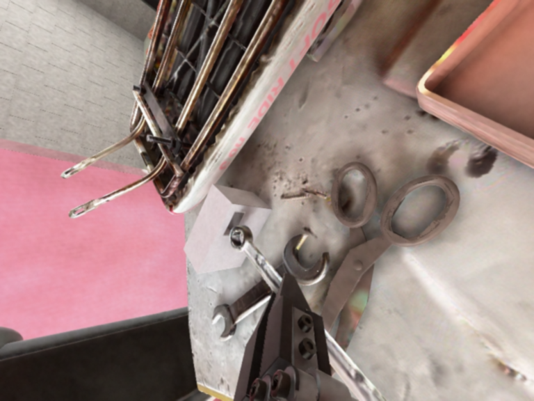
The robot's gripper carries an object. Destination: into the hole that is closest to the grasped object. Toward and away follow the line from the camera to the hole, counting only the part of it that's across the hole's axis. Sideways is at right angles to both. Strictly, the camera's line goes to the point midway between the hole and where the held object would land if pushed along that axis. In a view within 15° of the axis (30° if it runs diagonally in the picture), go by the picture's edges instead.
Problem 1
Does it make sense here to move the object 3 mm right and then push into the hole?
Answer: Not yet. Swing the object's tail end 2° to the near side, pivoting on its leading end. Roll it 6° clockwise, as seen from its tail end. Then make that move, and slide it straight in.
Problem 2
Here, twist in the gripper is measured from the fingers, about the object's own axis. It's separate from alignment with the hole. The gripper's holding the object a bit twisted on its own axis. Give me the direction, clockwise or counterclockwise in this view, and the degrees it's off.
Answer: Counterclockwise, 6°
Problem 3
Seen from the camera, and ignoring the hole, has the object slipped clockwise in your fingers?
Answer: No
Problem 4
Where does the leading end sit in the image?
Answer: (234, 230)
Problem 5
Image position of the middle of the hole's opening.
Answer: (234, 223)
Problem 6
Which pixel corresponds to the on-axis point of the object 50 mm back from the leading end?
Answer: (277, 282)
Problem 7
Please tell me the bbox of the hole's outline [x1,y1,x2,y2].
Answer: [223, 211, 244, 235]
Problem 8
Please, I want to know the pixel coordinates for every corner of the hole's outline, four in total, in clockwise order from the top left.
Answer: (234, 211), (244, 212), (233, 234), (223, 235)
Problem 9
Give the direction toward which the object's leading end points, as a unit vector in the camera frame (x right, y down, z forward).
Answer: [-0.61, -0.54, 0.58]
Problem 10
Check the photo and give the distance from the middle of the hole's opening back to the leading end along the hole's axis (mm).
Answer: 4 mm
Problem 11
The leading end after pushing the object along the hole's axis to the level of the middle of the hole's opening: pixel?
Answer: (231, 226)
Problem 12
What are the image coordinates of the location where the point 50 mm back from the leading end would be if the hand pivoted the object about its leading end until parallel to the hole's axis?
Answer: (278, 280)
